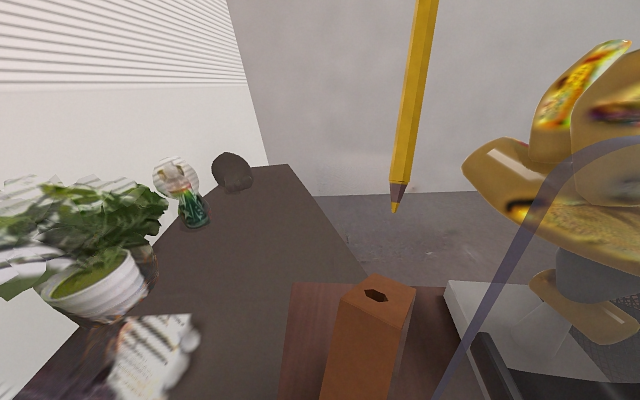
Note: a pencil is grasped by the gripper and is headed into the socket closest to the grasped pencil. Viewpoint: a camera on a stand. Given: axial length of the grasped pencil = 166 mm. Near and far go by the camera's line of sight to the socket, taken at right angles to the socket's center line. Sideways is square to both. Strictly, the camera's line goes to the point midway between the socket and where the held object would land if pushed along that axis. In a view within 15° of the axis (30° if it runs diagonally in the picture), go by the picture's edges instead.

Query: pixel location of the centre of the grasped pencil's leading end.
(393, 212)
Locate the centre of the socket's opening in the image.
(375, 295)
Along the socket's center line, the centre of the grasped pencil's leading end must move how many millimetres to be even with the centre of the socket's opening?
31 mm
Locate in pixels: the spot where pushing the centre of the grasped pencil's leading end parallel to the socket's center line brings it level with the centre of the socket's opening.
(376, 291)
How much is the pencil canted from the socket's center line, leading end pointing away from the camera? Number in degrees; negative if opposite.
+6
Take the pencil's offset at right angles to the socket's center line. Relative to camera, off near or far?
Far
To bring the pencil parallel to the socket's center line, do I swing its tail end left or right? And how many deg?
3° right
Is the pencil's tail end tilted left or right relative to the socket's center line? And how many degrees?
3° left
